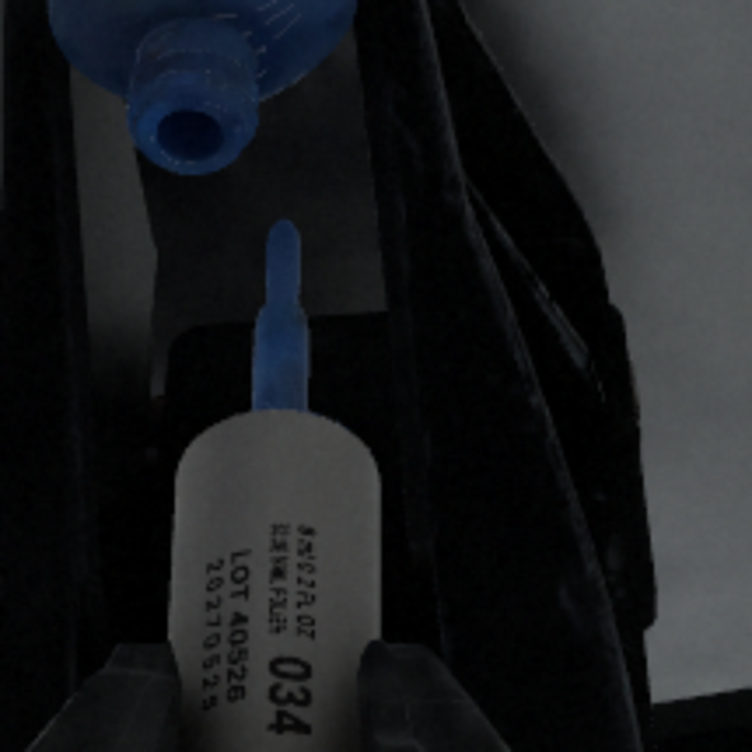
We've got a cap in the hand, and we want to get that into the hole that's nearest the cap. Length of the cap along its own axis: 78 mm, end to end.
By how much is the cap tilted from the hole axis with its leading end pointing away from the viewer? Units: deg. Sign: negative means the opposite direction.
8
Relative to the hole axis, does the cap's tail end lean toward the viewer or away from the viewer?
toward
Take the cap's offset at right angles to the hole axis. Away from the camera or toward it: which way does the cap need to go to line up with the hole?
toward
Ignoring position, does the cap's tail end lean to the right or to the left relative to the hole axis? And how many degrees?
0 deg
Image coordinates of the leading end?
[284, 224]
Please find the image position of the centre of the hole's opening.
[189, 135]
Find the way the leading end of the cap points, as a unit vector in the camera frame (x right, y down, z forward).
[0.00, -0.63, 0.77]
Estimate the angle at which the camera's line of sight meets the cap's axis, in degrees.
38
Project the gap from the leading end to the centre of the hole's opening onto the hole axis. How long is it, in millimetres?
5.8 mm
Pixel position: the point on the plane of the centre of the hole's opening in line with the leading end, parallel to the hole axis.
[285, 182]
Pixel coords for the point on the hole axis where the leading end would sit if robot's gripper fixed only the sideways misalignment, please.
[186, 178]
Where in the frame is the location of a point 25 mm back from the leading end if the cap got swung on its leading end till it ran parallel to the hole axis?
[278, 430]
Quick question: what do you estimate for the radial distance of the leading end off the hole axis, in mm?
10.9
